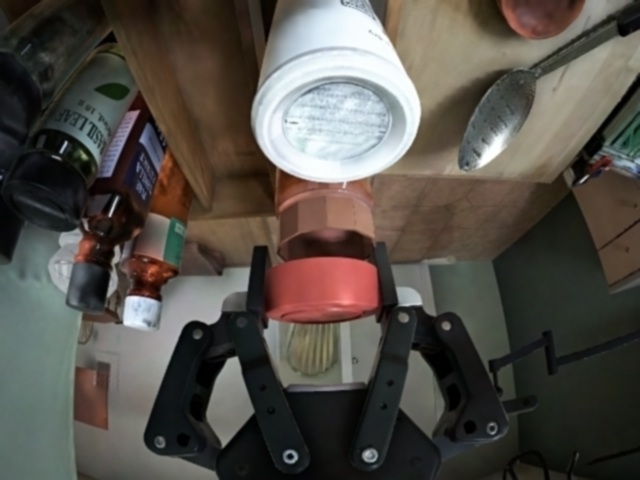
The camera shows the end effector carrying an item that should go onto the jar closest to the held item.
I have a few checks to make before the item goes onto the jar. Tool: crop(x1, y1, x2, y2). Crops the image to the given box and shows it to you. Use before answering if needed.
crop(210, 160, 440, 390)
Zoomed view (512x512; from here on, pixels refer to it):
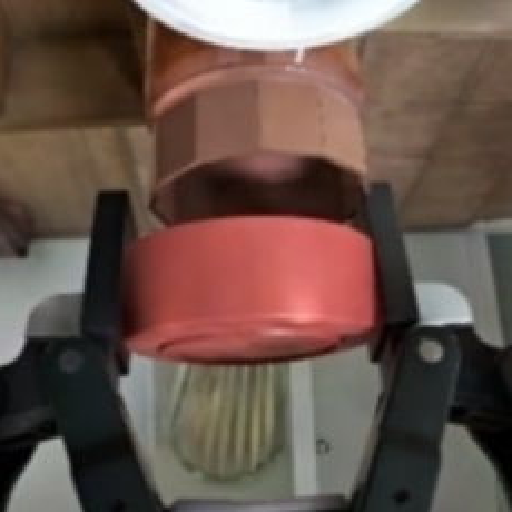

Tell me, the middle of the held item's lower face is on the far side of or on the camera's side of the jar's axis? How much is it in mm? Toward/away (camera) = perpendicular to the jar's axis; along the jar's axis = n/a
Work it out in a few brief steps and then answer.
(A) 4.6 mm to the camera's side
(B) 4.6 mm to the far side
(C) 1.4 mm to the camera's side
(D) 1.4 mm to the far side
Leading end at [246, 260], jar at [260, 203]
Gap along the axis ≈ 11.4 mm
Pushed straight on, it lands at [244, 212]
Its miss has a component of 8.1 px away from the camera
Scale that way ≈ 1.78 px/mm
Offset = 8.1 / 1.78 = 4.6 mm
Final answer: B

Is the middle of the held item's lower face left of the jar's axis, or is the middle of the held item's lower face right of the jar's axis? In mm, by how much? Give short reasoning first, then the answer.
Leading end at [246, 260], jar at [260, 203]
Gap along the axis ≈ 11.4 mm
Pushed straight on, it lands at [244, 212]
Its miss has a component of 16.7 px left
Scale that way ≈ 4.45 px/mm
Offset = 16.7 / 4.45 = 3.8 mm
Final answer: 3.8 mm left

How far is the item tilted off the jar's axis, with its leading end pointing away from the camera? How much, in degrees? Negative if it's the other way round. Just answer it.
-2

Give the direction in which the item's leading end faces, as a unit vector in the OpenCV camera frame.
[-0.04, -0.91, 0.41]

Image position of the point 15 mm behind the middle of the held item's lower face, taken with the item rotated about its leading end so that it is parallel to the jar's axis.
[249, 325]
